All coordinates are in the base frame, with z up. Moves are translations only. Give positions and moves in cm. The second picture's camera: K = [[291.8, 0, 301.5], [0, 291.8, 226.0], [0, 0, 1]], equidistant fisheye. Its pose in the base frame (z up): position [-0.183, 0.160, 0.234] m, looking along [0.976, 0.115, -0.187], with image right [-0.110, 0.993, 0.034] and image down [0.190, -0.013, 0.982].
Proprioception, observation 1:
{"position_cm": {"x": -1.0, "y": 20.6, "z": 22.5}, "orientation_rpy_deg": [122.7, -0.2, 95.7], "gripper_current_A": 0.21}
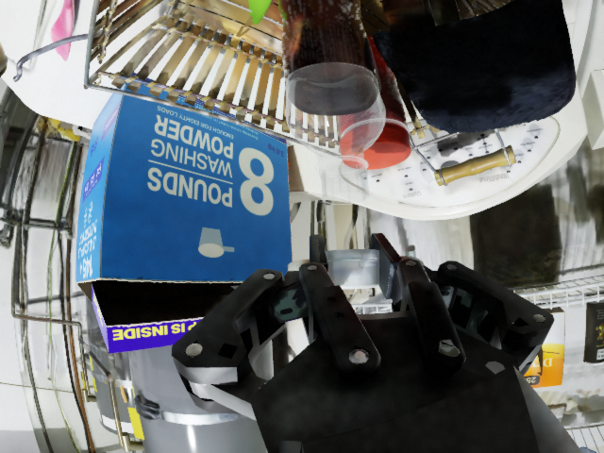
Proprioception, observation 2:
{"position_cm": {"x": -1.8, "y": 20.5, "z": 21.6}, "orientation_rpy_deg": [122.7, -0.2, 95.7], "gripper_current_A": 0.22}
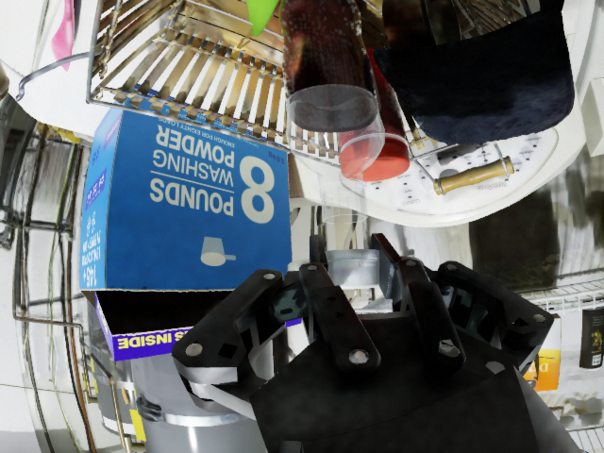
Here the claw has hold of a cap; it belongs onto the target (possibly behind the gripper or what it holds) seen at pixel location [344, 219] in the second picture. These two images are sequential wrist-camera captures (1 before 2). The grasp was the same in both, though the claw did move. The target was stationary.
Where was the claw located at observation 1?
{"x": -1.0, "y": 20.6, "z": 22.5}
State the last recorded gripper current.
0.22 A
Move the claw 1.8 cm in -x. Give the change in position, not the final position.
{"x": -1.8, "y": 0.0, "z": 0.0}
